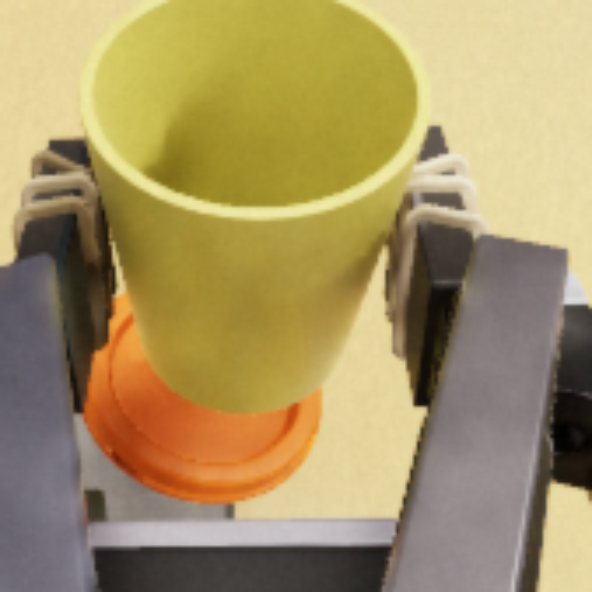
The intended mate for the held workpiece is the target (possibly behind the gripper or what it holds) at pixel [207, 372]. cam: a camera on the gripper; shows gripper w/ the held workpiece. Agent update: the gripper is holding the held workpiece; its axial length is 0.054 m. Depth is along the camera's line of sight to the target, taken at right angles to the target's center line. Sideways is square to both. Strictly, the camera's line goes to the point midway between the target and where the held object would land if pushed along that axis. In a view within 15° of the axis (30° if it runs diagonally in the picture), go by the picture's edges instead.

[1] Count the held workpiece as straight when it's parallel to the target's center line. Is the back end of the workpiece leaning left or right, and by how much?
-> Left, 14°

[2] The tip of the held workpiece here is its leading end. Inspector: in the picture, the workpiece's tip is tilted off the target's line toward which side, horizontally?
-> Right

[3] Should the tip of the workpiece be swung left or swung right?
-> It should be swung left.

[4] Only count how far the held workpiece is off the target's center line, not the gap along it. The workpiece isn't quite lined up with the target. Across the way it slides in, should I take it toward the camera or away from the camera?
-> away
